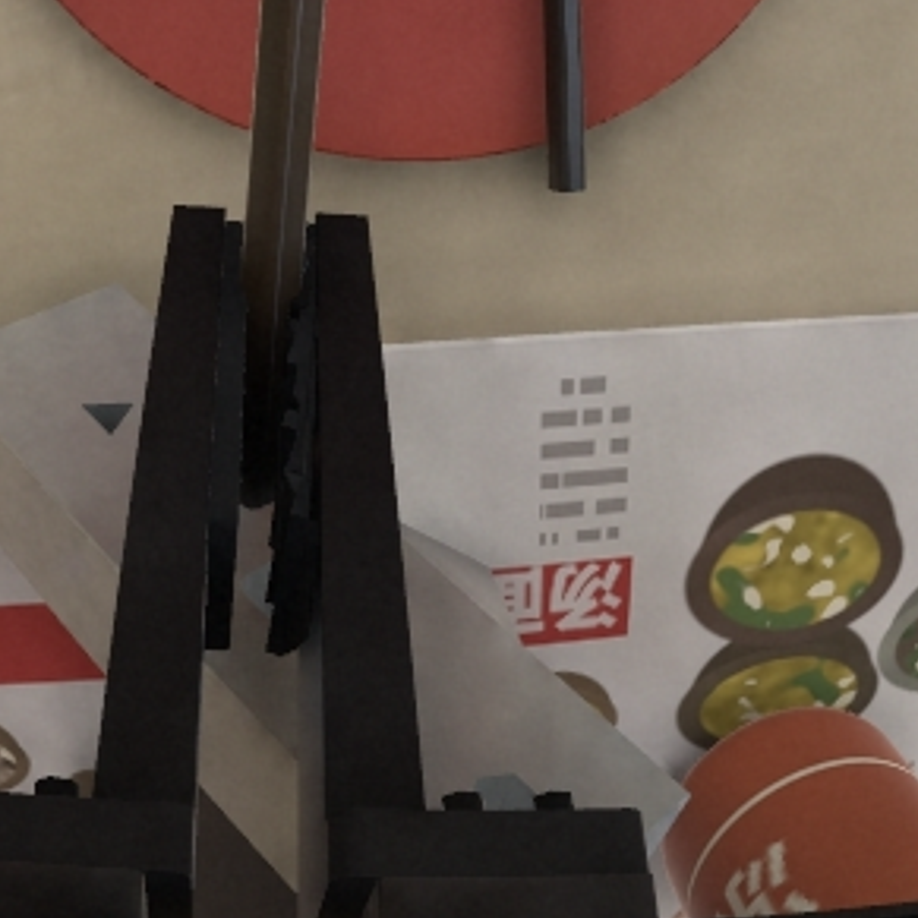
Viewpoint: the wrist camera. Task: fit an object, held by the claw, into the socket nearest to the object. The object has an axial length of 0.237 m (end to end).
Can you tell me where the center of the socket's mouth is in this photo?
(283, 589)

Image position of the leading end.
(254, 492)

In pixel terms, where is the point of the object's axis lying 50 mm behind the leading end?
(282, 127)

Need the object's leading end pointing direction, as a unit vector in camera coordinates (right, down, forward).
[-0.08, 0.82, 0.56]

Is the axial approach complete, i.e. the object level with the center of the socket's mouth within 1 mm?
No

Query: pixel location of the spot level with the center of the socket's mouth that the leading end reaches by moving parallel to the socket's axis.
(247, 567)

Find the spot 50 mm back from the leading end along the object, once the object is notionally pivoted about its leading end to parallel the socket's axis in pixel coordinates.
(290, 154)

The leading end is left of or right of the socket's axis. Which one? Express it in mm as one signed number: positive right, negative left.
-5

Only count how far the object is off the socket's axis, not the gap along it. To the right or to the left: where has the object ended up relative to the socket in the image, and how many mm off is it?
To the left, 5 mm

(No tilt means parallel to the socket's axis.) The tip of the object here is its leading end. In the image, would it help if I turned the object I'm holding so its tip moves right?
No

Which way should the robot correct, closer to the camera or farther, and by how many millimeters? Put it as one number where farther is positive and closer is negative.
-3 mm

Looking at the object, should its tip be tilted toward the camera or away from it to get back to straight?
away

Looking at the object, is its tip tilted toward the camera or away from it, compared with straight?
toward
